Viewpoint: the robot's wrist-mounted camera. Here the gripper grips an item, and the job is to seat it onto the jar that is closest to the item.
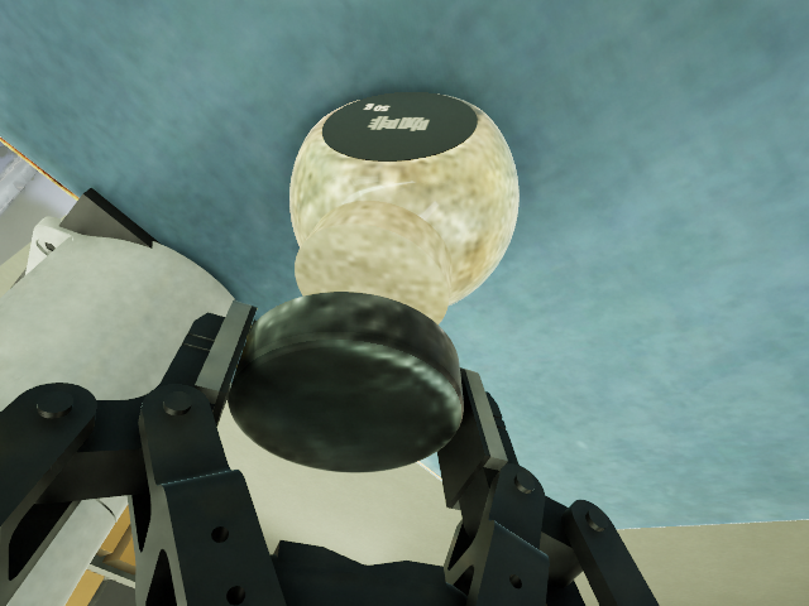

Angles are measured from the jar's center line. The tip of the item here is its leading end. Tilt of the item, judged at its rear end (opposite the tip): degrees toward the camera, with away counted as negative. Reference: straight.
6°
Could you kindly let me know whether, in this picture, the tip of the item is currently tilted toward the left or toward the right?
The tip is tilted toward the left.
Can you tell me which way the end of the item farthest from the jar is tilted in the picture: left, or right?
Right
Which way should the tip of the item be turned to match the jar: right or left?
Right
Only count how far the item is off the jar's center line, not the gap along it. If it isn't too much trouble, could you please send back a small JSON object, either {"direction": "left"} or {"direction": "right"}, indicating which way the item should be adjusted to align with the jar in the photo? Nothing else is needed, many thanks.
{"direction": "left"}
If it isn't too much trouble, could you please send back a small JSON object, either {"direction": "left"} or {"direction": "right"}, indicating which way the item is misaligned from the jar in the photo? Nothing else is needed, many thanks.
{"direction": "right"}
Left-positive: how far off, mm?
-4 mm
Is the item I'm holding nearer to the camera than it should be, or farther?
It's farther than it should be.
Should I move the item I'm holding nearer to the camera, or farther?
I should move it nearer.
